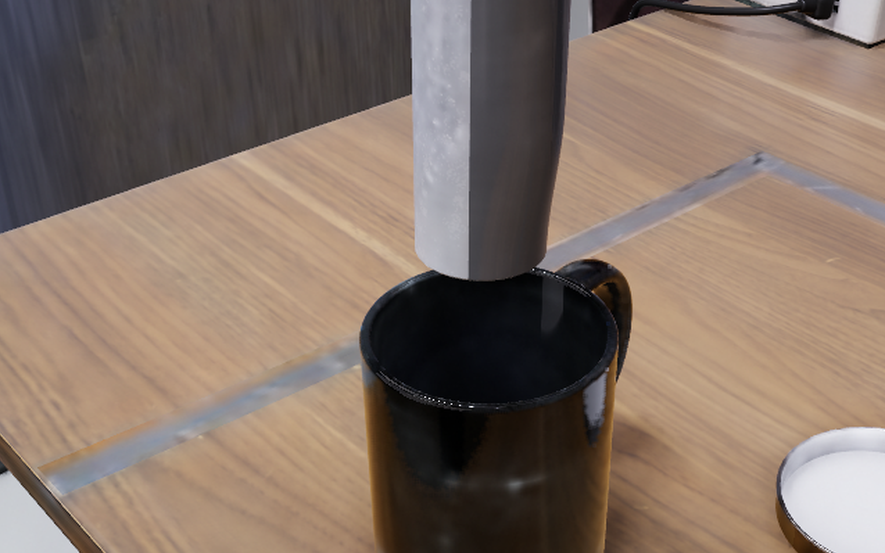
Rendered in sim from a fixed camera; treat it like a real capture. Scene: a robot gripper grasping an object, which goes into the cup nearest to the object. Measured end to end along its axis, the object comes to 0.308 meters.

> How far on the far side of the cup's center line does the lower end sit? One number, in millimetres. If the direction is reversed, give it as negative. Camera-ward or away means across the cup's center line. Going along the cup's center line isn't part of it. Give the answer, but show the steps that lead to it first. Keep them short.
Lower end at (480, 249), cup at (489, 328)
Gap along the axis ≈ 27.3 mm
Pushed straight in, it lands at (481, 314)
Its miss has a component of 14.3 px further from the camera
Scale that way ≈ 1.59 px/mm
Offset = 14.3 / 1.59 = 9.0 mm
Answer: 9.0
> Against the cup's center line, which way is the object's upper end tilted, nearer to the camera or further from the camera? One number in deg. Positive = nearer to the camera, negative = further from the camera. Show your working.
If it were straight, the object would be seen about 59° from end-on
It's seen about 60° from end-on
Its upper end leans 60 - 59 = 1° further from the camera, so its lower end points nearer to the camera
Answer: -1
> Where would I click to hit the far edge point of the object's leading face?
(480, 218)
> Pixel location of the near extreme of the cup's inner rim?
(490, 403)
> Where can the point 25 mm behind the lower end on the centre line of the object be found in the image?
(482, 184)
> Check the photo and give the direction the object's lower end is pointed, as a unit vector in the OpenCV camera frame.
[-0.04, 0.84, 0.55]
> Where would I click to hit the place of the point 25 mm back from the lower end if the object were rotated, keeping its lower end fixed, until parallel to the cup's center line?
(480, 185)
